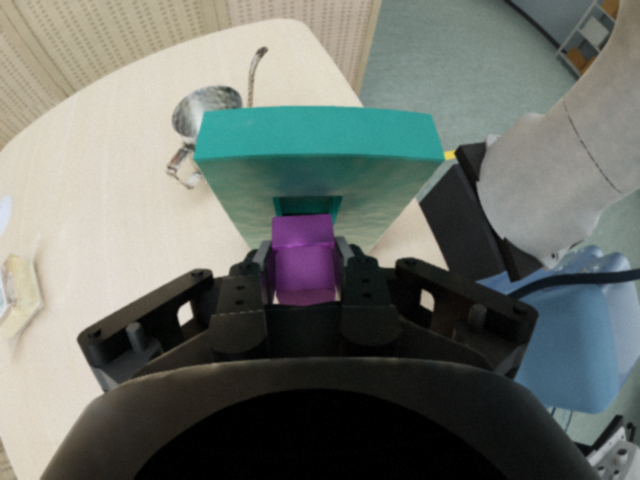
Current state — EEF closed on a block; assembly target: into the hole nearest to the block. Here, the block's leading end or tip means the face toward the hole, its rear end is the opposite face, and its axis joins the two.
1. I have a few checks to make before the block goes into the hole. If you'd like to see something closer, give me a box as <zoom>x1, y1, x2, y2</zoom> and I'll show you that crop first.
<zoom>200, 150, 380, 330</zoom>
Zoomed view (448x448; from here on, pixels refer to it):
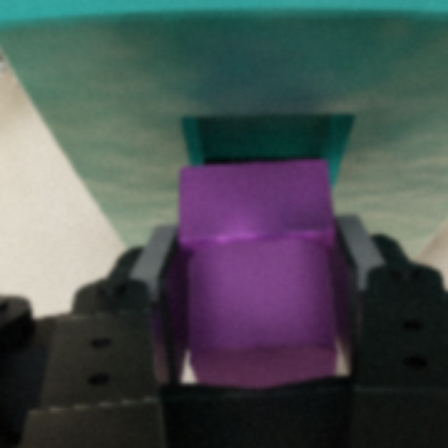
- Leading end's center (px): (258, 240)
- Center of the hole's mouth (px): (265, 176)
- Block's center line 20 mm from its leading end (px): (262, 315)
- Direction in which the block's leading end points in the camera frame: [-0.07, -0.85, 0.52]
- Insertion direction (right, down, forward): [-0.04, -0.95, 0.30]
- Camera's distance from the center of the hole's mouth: 16.9 cm

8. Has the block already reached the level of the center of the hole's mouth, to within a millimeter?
No
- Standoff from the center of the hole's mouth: 1.5 cm
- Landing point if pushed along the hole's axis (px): (257, 180)

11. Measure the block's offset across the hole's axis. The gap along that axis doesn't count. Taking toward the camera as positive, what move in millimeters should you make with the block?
3 mm

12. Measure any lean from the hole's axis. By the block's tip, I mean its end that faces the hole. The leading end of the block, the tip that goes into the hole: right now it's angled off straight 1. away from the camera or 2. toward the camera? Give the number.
1

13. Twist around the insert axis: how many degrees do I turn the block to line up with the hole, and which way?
2°, clockwise

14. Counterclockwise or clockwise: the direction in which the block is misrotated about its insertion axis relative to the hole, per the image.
counterclockwise

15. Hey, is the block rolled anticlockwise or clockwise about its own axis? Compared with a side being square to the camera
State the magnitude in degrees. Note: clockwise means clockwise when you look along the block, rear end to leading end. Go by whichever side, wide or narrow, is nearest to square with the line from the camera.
0°
